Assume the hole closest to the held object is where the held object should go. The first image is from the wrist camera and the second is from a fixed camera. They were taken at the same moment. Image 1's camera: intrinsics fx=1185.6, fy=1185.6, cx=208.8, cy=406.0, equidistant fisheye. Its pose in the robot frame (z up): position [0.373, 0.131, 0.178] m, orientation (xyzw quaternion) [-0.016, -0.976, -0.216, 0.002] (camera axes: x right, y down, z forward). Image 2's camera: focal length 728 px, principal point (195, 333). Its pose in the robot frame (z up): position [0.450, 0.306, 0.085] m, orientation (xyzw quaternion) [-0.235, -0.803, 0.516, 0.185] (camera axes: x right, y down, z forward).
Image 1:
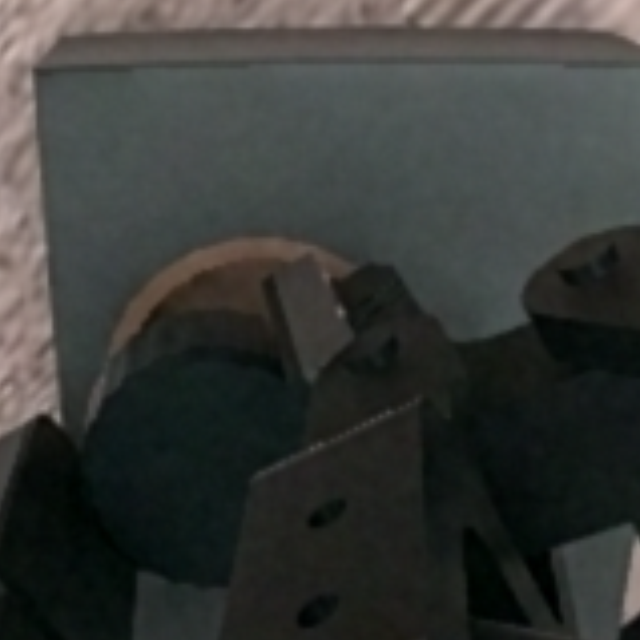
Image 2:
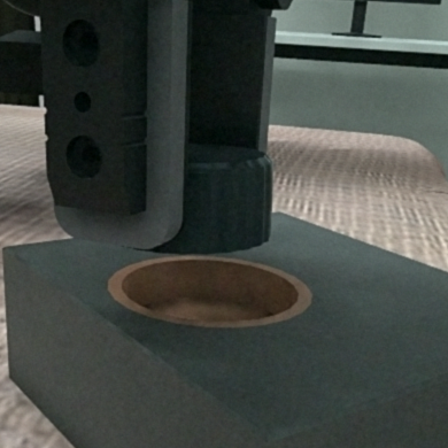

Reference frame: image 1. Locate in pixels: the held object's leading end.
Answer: (214, 428)

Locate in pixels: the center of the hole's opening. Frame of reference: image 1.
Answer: (259, 386)

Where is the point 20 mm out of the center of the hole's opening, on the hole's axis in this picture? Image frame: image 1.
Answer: (268, 455)

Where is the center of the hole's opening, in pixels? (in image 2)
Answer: (210, 287)

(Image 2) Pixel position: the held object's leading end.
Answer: (188, 233)

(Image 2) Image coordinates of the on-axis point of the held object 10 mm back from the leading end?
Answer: (188, 180)

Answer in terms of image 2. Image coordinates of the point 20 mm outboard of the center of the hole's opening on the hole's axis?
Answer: (216, 189)

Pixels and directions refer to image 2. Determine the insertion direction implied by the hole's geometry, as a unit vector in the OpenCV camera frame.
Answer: [-0.05, 0.91, 0.40]

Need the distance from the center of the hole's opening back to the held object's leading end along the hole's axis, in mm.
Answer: 12

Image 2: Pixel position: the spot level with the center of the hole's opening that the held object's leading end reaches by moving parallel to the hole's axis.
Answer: (184, 292)

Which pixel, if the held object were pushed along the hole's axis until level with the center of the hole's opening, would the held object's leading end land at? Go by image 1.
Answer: (213, 389)

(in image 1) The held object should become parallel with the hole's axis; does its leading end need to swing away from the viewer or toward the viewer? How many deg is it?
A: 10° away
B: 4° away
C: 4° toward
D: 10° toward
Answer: C

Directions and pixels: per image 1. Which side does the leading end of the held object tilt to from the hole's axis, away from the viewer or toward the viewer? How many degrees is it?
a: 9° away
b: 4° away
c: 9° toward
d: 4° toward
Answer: b
